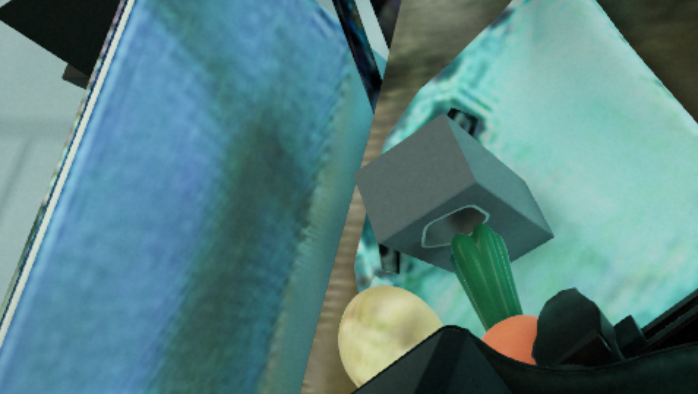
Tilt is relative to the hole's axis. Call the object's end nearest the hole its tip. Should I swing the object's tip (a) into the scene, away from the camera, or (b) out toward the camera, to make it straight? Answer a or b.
b

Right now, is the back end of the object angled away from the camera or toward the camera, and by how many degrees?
Toward the camera, 10 degrees

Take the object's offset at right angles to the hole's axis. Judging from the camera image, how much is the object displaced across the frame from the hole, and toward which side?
3.4 mm toward the right
